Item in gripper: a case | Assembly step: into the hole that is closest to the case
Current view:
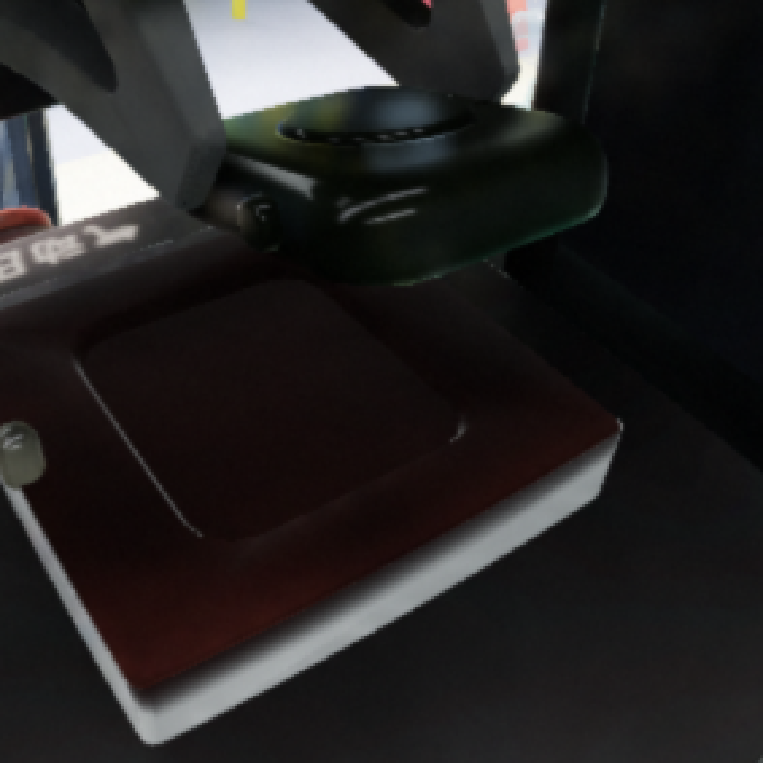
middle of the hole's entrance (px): (263, 374)
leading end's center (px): (383, 204)
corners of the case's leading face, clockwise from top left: (158, 207), (393, 140), (635, 210), (365, 313)
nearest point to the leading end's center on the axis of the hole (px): (263, 164)
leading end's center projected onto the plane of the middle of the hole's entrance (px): (363, 421)
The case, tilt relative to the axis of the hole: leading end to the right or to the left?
right
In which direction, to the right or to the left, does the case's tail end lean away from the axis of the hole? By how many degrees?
7.7° left
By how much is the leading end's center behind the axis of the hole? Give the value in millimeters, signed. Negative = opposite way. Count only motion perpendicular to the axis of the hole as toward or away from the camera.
-9
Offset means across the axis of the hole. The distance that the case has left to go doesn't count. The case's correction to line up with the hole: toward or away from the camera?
Away
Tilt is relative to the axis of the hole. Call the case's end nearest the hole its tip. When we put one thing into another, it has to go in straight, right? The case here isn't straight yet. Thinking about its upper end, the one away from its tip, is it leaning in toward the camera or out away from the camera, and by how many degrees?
Out away from the camera, 11.1 degrees.
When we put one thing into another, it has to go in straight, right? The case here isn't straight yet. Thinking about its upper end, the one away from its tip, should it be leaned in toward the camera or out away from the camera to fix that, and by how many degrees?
In toward the camera, 11.1 degrees.
